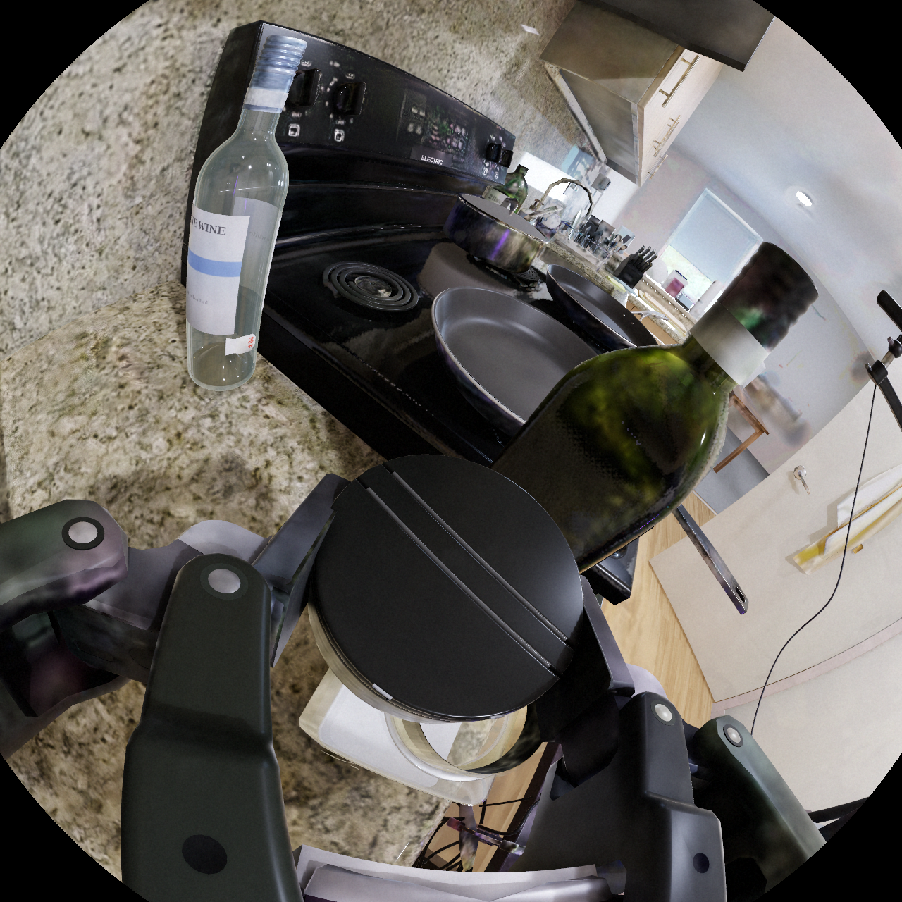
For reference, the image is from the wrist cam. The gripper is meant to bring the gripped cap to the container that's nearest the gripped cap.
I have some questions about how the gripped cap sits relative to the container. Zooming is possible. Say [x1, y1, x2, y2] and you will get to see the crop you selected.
[100, 372, 630, 902]
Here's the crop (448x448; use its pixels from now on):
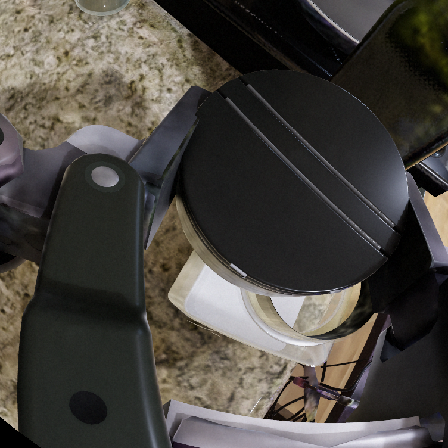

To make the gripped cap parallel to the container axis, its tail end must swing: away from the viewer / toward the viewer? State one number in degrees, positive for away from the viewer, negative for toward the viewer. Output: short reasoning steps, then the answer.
Leading end at (280, 194)
20 mm back along its center line: (311, 166)
If it were straight, that would be at (315, 168)
The difference has a component of 3.2 px toward the viewer
At about 3.85 px/mm, that's 3.2 / 3.85 = 0.8 mm
Its tail end leans asin(0.8 / 20) = 2° that way, so its leading end points away from the viewer
Answer: +2

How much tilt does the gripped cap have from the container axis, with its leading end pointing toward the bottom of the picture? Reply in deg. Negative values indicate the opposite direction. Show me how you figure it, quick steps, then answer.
Leading end at (280, 194)
20 mm back along its center line: (311, 166)
If it were straight, that would be at (315, 168)
The difference has a component of 3.5 px toward the top of the picture
At about 4.39 px/mm, that's 3.5 / 4.39 = 0.8 mm
Its tail end leans asin(0.8 / 20) = 2° that way, so its leading end points toward the bottom of the picture
Answer: +2

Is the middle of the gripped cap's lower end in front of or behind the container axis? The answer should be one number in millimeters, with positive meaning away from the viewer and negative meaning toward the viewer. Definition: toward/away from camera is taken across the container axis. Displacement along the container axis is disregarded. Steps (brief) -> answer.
Leading end at (280, 194), container at (331, 277)
Gap along the axis ≈ 28.1 mm
Pushed straight on, it lands at (249, 216)
Its miss has a component of 57.0 px toward the viewer
Scale that way ≈ 2.59 px/mm
Offset = 57.0 / 2.59 = 22.0 mm
Answer: -22.0

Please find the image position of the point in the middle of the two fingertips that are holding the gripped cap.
(293, 156)

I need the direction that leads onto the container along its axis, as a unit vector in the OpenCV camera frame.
[-0.42, 0.60, 0.68]

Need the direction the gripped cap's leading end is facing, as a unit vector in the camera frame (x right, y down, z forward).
[-0.37, 0.63, 0.68]

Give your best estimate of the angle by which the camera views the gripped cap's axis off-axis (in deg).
27°
